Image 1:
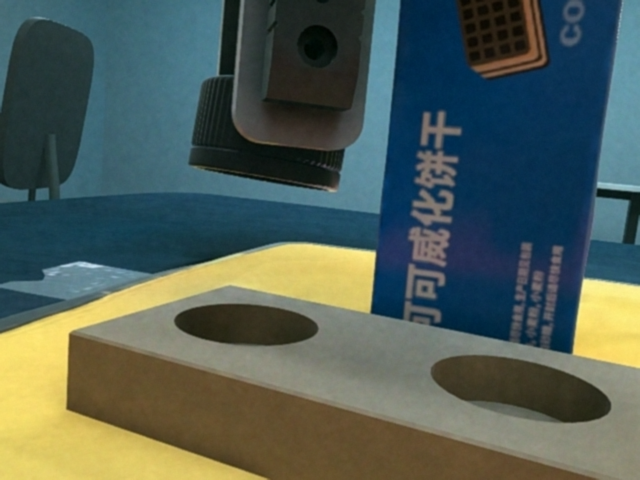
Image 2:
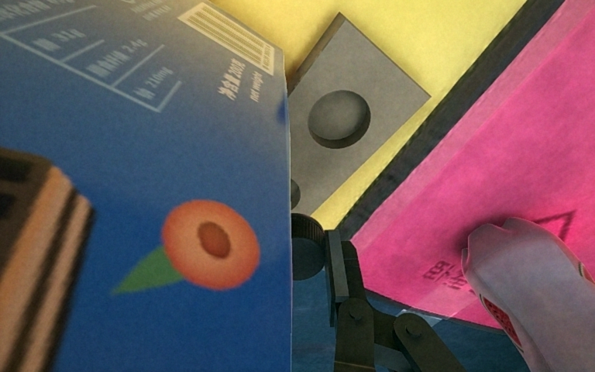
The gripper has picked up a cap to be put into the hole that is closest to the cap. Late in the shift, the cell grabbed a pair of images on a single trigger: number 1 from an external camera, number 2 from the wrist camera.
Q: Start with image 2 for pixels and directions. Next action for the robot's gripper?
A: Tilt the cap's rear end 4.2° to the right and 5.5° away from the viewer, pivoting on its leading end. Shift the cap 11 mm to the left. Then push it straight in.
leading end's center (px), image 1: (263, 179)
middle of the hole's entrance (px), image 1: (247, 322)
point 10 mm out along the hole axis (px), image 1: (250, 279)
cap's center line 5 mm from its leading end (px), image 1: (267, 154)
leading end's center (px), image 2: (295, 236)
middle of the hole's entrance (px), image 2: (273, 195)
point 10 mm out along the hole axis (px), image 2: (273, 206)
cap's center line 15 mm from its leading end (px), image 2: (294, 257)
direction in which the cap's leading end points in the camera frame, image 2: [0.02, -0.53, 0.85]
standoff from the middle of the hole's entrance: 33 mm
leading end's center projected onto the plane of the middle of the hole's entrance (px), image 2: (292, 195)
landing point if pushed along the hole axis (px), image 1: (251, 338)
